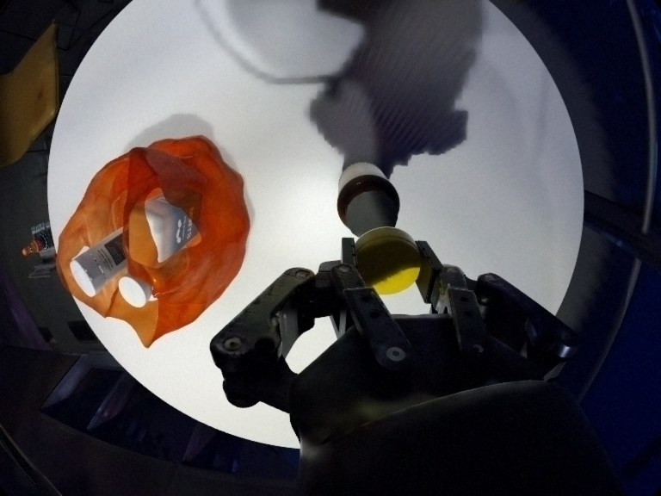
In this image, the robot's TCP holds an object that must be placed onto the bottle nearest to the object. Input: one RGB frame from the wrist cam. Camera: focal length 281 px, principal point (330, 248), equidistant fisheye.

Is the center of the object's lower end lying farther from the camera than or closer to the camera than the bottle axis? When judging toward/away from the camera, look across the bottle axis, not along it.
Farther

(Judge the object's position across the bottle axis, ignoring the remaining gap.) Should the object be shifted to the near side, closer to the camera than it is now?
Yes

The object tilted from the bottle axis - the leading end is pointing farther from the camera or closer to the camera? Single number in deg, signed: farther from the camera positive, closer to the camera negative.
-11.1

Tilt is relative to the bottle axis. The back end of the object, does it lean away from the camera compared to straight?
Yes

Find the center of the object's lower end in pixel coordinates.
(384, 255)

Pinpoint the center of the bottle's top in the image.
(372, 216)

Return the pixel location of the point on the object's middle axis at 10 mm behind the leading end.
(386, 265)

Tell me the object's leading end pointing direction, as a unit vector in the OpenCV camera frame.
[0.03, -0.60, 0.80]

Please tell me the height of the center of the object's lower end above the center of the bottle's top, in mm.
36.5

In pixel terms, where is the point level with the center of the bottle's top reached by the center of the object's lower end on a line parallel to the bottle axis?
(377, 232)
